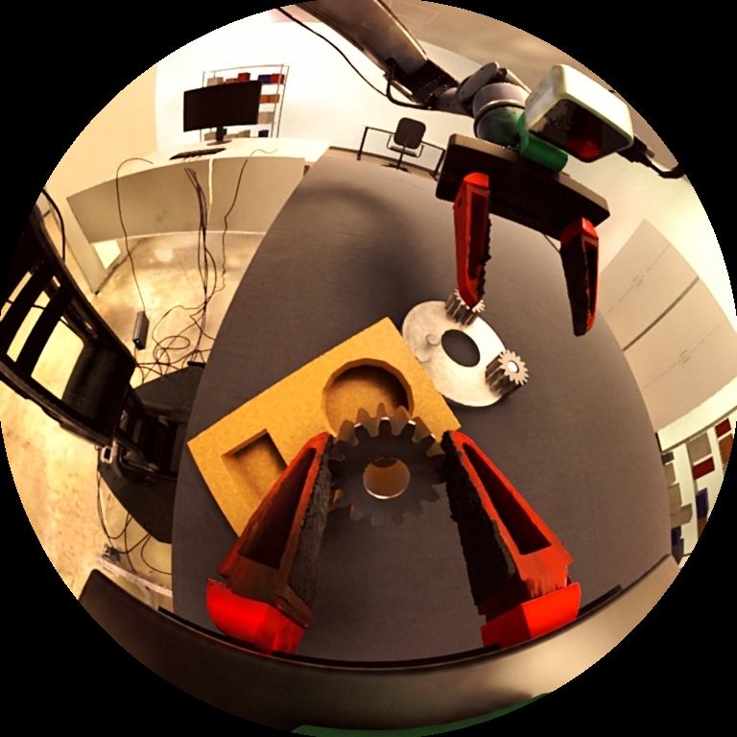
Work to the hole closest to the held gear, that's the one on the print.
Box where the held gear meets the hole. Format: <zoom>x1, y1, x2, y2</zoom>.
<zoom>230, 270, 520, 560</zoom>
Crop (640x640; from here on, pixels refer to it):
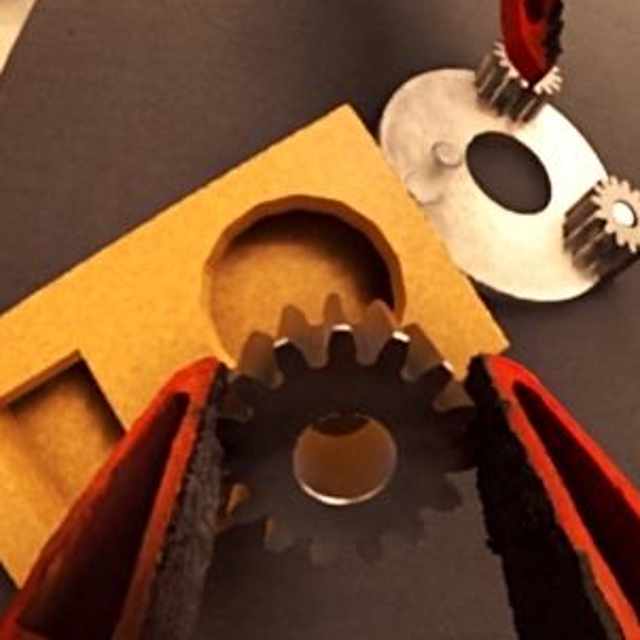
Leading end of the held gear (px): (337, 400)
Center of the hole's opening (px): (302, 295)
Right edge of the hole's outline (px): (406, 294)
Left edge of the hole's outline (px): (198, 294)
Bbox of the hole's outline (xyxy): [198, 194, 404, 398]
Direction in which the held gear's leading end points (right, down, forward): [0.01, -0.06, 1.00]
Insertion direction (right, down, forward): [-0.02, 0.21, 0.98]

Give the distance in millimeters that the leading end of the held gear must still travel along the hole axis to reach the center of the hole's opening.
Hard to tell from nearly end-on: probably 5 to 18 mm. A look from the side would settle it.
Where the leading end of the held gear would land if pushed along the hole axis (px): (333, 395)
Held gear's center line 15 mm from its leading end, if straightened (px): (344, 410)

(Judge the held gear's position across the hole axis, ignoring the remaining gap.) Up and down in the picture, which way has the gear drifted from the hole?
Down

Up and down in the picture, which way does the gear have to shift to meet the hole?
Up

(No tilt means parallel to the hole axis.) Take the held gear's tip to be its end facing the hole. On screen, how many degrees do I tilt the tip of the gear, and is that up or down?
15.1°, down

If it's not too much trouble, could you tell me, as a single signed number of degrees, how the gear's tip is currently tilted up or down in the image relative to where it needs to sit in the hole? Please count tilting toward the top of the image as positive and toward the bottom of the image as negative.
+15.1°

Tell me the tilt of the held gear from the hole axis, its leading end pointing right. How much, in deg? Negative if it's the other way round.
1.7
